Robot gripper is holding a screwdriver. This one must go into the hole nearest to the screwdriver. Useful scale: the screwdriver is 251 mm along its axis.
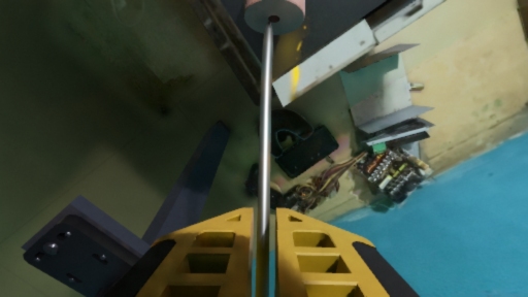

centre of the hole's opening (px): (274, 19)
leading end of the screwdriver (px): (269, 22)
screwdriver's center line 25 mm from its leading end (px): (267, 66)
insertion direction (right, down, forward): [0.04, -1.00, 0.07]
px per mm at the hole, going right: 2.0
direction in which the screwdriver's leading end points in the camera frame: [0.03, -0.96, 0.28]
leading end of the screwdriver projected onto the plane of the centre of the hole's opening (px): (269, 16)

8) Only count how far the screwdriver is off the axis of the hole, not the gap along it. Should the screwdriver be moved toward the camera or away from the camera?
away from the camera

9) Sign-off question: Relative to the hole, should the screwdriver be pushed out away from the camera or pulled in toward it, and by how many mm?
Out away from the camera, 1.6 mm

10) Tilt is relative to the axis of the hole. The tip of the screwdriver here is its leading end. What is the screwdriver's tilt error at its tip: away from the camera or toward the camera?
The tip is off by 12° away from the camera.

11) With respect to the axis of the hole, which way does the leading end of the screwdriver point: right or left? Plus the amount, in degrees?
1° left
